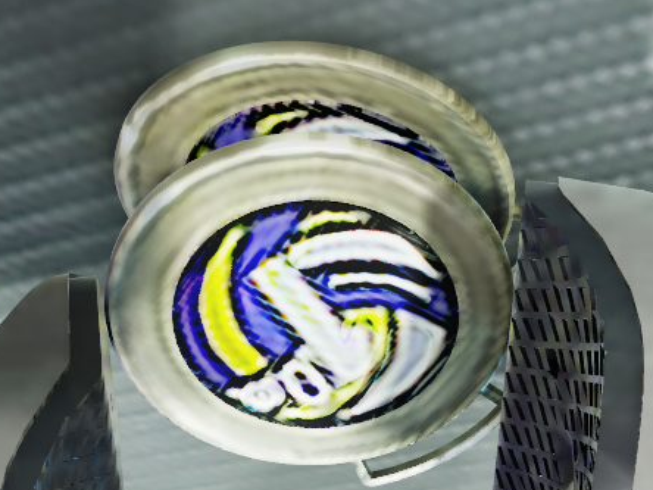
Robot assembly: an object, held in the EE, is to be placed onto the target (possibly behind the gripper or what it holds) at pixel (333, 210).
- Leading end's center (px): (324, 320)
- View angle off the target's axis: 50°
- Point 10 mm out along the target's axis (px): (322, 290)
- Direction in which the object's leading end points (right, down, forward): [-0.03, -0.59, 0.81]
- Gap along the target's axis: 9.6 mm
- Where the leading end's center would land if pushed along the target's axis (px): (334, 244)

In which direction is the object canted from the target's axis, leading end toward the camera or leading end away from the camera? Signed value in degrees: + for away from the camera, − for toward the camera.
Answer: 17

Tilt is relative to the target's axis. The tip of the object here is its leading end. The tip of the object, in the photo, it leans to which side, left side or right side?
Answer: left

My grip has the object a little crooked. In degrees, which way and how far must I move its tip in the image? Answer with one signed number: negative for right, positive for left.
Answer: -4°

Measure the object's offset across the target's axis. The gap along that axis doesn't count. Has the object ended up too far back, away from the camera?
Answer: Yes
